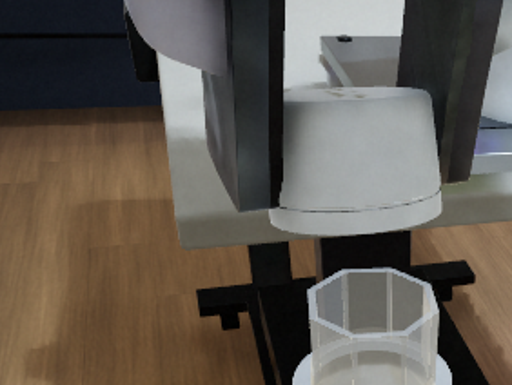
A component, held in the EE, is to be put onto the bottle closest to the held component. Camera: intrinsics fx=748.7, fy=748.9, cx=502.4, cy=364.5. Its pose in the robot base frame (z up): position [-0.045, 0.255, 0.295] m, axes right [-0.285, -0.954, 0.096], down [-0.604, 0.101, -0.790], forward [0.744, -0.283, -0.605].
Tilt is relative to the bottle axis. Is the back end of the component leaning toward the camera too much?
No
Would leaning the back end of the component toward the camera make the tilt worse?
No
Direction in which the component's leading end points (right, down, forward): [0.02, 0.90, 0.43]
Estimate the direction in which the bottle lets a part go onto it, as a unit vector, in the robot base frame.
[0.00, 0.00, -1.00]
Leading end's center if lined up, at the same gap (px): [372, 227]
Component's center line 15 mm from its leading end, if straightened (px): [356, 135]
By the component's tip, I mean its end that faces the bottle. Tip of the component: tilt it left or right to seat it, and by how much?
Left by 5°
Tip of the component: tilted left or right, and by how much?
Right by 5°
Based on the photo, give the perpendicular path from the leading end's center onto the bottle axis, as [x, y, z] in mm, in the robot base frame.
[-5.4, -1.9, 0.0]
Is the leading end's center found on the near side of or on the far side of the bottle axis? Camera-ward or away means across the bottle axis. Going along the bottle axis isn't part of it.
Far side
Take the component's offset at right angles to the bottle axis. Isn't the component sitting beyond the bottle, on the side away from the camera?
Yes
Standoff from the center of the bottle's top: 16 mm
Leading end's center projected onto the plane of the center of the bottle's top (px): [359, 286]
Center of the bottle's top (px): [373, 300]
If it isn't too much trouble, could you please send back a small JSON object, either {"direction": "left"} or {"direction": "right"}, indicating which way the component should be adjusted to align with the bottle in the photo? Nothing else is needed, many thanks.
{"direction": "right"}
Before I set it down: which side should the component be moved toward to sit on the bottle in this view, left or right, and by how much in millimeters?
Right, 3 millimeters
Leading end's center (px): [357, 214]
